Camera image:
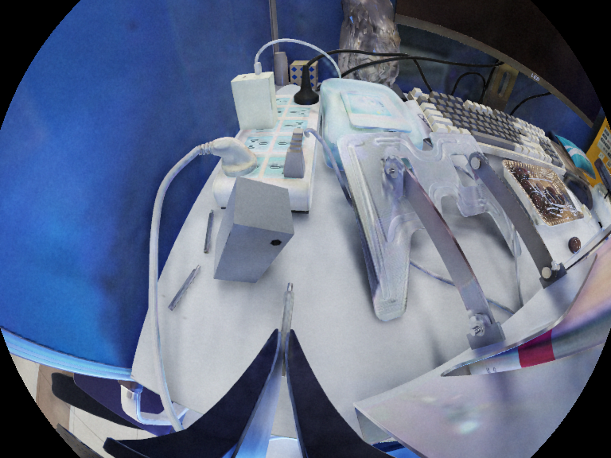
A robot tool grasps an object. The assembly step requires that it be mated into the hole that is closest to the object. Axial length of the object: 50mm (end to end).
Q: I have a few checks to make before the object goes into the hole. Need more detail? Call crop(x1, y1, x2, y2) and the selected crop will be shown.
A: crop(190, 190, 350, 350)
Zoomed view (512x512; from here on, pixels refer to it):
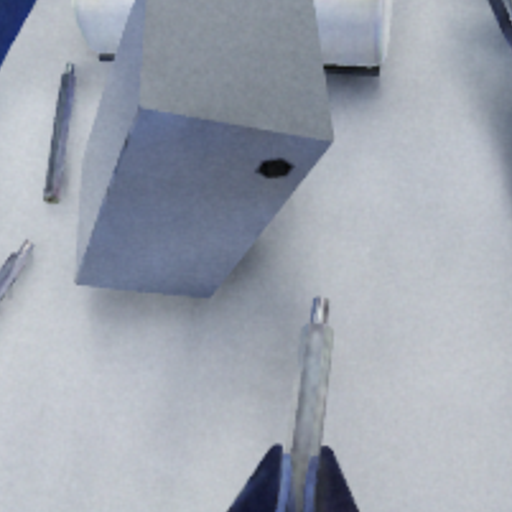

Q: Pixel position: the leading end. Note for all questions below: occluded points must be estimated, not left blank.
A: (321, 300)

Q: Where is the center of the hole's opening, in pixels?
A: (274, 168)

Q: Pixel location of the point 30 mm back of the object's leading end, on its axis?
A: (300, 470)

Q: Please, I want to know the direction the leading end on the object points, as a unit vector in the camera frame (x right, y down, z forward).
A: [0.08, -0.73, 0.68]

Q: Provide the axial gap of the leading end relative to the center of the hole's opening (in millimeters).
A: 24.2 mm

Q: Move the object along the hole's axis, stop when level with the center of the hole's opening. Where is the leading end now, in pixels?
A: (306, 180)

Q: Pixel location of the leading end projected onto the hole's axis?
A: (287, 293)

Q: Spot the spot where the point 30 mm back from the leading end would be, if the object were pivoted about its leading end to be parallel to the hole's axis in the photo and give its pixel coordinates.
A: (346, 474)

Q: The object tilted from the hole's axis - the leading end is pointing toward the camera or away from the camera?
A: Away

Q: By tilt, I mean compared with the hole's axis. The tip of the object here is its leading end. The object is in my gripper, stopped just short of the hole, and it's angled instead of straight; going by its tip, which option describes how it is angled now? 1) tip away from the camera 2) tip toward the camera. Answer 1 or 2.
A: 1

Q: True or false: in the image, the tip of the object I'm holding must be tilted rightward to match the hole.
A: False

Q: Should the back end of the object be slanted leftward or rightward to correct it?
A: It should be slanted rightward.

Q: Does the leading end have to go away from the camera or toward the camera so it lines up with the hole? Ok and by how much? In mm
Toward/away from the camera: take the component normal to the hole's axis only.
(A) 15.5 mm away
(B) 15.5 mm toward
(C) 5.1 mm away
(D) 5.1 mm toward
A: D
